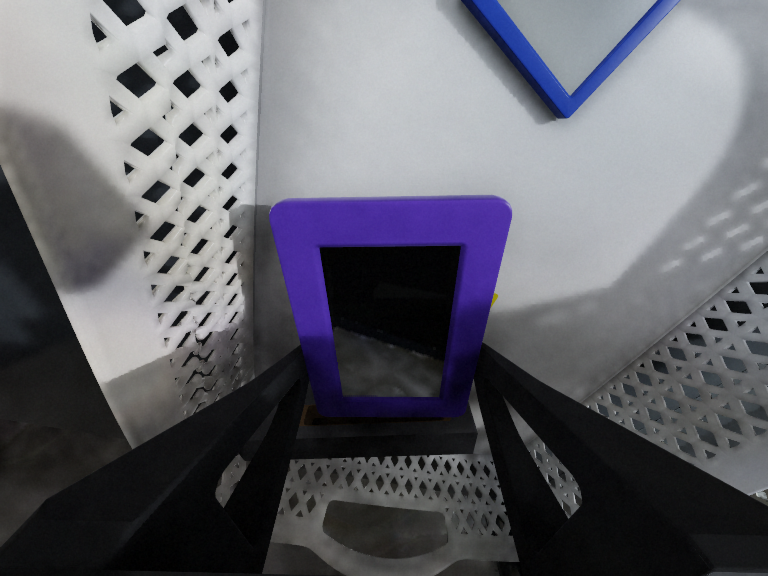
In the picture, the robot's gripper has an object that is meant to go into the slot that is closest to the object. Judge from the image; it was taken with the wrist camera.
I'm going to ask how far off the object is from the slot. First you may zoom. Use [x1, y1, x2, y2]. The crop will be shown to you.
[200, 160, 580, 540]
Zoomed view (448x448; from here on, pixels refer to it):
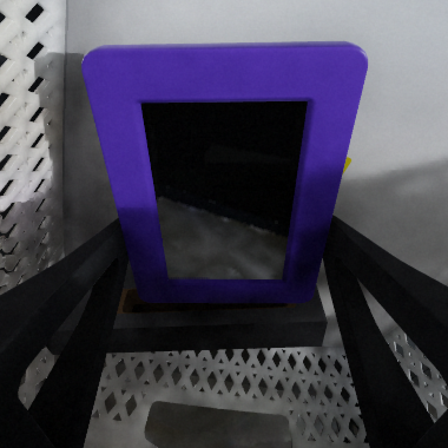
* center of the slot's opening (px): [204, 297]
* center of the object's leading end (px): [225, 296]
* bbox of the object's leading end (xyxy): [143, 289, 308, 305]
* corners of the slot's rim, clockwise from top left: [127, 289], [284, 283], [289, 306], [121, 312]
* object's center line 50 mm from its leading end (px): [224, 210]
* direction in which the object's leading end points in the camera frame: [0.02, 0.86, 0.51]
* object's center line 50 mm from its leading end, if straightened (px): [216, 214]
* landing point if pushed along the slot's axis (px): [226, 312]
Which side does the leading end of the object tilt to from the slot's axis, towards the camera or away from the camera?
towards
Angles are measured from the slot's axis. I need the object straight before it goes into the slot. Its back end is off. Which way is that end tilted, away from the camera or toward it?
Away from the camera.
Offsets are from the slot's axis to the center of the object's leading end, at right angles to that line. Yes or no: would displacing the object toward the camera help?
No
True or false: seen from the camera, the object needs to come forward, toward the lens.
False
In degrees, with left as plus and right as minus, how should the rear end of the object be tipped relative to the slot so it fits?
+4°
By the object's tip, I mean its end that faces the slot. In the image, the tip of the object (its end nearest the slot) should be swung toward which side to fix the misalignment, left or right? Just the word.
right
